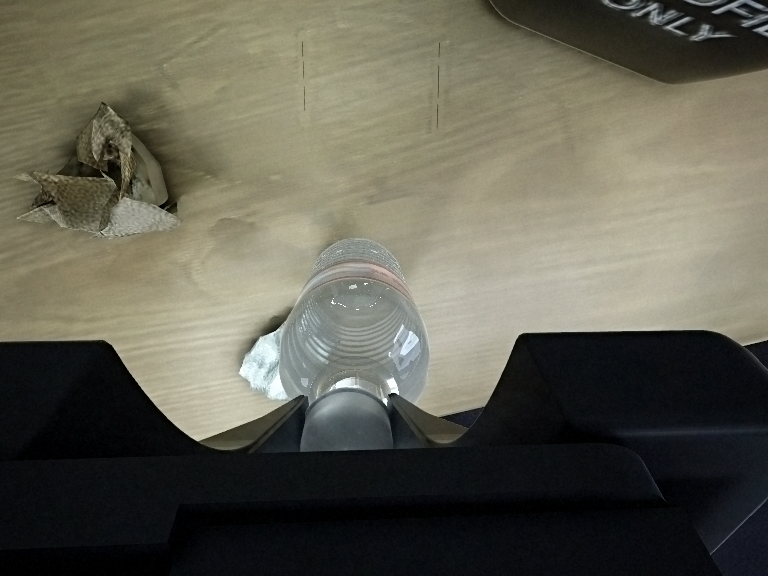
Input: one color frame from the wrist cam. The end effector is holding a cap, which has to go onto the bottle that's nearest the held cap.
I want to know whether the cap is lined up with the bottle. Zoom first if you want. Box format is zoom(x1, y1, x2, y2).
zoom(280, 350, 450, 520)
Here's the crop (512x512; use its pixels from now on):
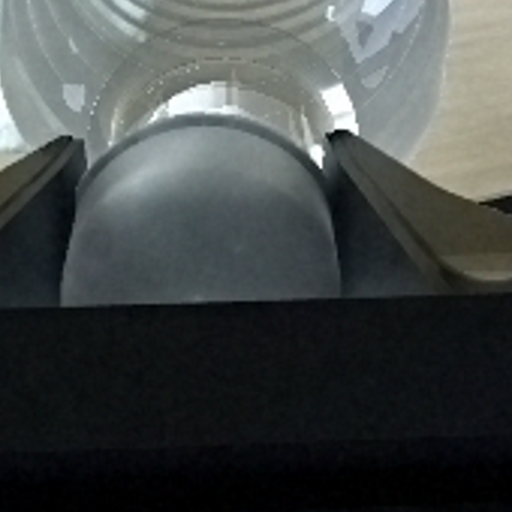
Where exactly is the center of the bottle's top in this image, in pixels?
[222, 199]
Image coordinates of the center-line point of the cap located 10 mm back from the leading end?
[201, 295]
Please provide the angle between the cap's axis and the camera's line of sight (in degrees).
27°
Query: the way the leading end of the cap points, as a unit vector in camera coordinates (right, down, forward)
[-0.06, -0.16, 0.99]
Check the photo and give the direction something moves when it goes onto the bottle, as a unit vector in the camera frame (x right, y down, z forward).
[-0.05, -0.24, 0.97]
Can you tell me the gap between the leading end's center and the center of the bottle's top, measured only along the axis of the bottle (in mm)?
4.7 mm
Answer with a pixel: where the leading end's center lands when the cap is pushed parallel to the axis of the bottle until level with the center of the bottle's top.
[205, 220]
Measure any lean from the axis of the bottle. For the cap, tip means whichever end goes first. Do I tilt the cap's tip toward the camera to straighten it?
Yes.
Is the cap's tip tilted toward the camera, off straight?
No.
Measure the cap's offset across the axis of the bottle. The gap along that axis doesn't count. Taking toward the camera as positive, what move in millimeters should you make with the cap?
2.5 mm
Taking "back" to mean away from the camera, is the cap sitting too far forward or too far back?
too far back
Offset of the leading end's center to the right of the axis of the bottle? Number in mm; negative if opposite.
-1.7
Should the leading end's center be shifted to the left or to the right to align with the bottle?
right
